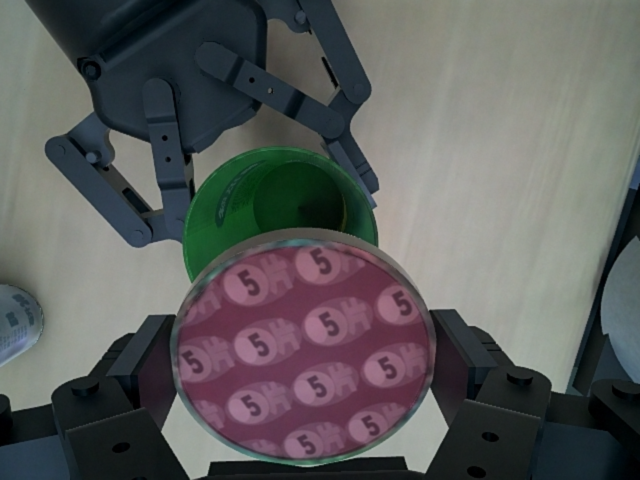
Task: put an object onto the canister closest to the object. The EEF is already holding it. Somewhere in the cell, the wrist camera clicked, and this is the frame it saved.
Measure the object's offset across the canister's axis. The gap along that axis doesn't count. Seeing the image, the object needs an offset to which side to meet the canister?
The left
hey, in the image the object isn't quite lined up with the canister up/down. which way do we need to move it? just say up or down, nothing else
up
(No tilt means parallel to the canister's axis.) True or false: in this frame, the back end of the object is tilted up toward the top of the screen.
False
